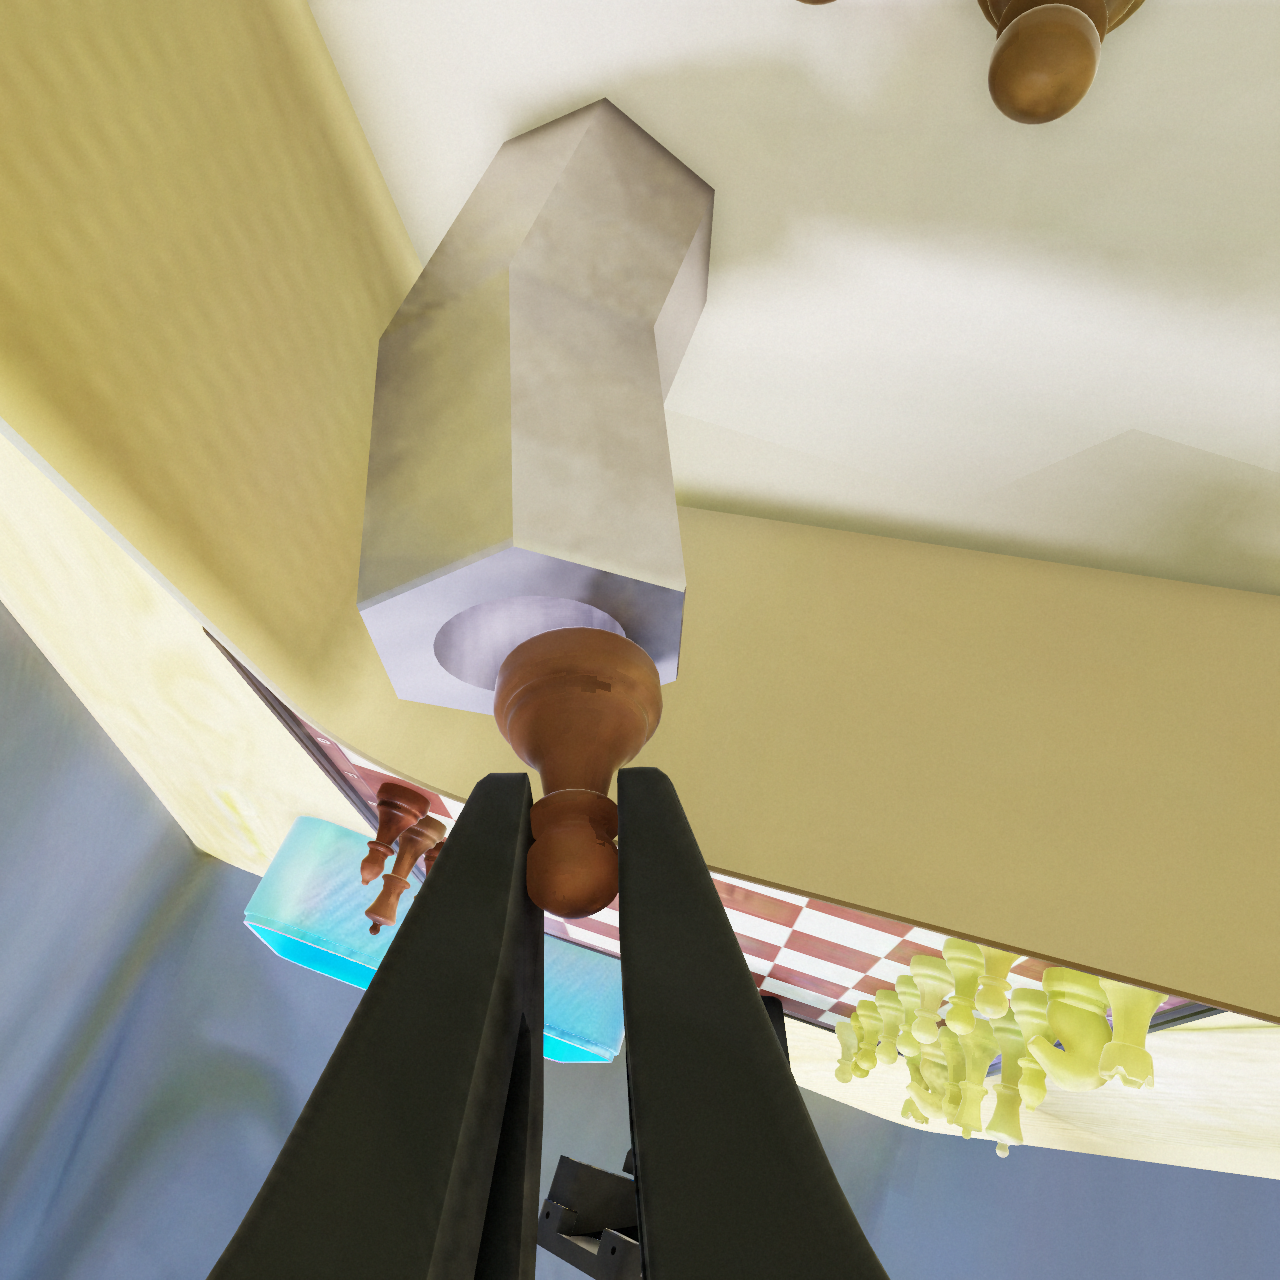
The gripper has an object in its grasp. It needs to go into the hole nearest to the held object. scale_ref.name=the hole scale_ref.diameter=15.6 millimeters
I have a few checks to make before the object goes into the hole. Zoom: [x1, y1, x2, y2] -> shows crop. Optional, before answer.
[280, 560, 770, 1050]
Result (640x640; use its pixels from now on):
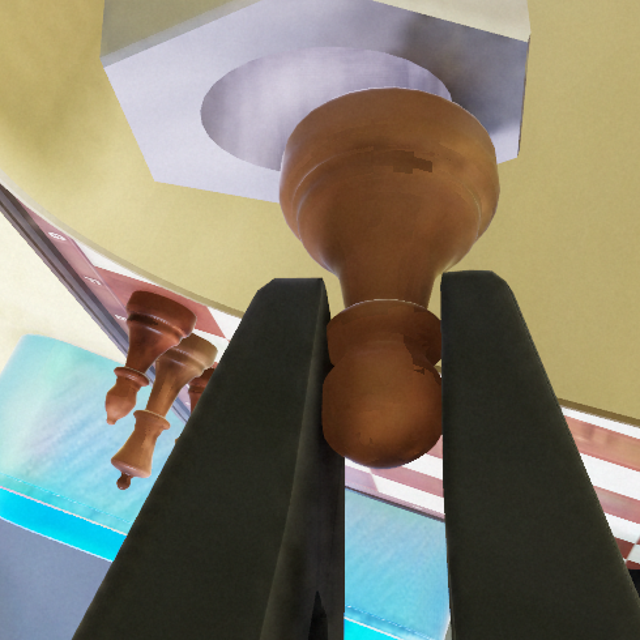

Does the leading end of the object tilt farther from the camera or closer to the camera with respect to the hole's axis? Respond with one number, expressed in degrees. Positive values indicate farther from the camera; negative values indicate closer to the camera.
15

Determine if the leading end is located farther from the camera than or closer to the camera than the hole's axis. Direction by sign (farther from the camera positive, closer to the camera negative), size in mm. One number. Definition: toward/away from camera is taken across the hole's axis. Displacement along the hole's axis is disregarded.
0.5

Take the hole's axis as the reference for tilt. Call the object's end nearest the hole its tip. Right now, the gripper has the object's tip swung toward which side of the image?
Right

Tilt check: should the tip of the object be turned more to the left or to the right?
left
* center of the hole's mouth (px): [328, 116]
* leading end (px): [390, 161]
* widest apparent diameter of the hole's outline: 252 px
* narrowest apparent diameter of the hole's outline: 127 px
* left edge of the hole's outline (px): [200, 121]
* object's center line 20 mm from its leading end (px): [388, 453]
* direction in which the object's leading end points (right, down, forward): [-0.04, -0.70, 0.71]
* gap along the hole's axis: 3.1 mm
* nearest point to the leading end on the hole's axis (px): [329, 160]
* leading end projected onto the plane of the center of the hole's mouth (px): [387, 117]
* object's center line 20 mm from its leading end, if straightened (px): [407, 491]
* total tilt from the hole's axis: 15°
